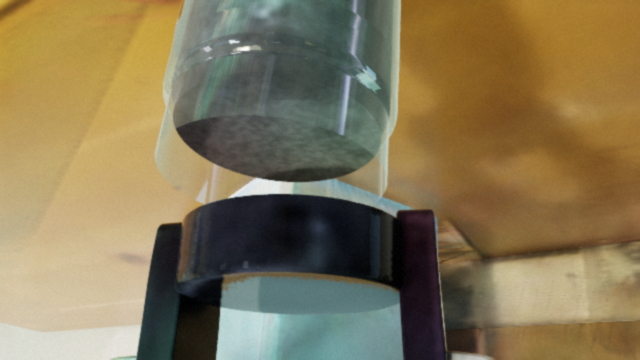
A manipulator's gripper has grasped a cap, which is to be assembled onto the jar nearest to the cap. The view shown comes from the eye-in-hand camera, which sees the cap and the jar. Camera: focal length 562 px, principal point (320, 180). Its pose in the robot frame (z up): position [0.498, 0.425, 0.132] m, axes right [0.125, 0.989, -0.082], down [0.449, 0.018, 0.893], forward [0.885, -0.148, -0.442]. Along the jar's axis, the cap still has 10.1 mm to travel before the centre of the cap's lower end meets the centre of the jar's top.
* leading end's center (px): (295, 232)
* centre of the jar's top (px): (277, 136)
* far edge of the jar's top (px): (274, 181)
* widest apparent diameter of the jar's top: 209 px
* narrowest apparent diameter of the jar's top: 106 px
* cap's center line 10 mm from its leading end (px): (292, 281)
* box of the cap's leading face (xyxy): [182, 193, 406, 260]
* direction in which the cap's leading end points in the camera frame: [0.03, -0.92, 0.38]
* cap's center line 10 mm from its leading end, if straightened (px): (289, 280)
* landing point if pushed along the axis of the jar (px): (300, 187)
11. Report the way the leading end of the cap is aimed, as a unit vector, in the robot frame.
[-0.08, -0.05, -1.00]
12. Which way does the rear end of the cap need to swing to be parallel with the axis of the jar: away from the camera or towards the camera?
towards
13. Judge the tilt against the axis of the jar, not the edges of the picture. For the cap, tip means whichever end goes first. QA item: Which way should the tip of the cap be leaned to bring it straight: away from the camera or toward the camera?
The tip should be leaned 3.6° away from the camera.
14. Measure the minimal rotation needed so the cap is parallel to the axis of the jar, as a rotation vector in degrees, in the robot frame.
[3, -4, 0]
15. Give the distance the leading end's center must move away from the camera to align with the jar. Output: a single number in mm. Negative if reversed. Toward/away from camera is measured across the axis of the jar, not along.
-20.1
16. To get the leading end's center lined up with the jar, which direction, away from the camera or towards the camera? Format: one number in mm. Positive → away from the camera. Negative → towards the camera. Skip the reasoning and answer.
-20.1
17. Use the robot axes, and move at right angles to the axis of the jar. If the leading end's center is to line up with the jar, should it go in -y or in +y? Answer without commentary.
-y
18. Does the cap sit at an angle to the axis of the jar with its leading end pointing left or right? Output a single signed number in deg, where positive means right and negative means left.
-3.6
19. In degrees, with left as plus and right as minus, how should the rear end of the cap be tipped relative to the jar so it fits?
+3.6°
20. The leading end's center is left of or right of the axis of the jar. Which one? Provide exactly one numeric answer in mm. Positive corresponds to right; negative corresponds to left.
5.5
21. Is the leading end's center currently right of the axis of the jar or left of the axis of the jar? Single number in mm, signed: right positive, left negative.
5.5
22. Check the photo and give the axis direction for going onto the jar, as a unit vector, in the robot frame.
[0.00, 0.00, -1.00]
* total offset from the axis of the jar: 20.8 mm
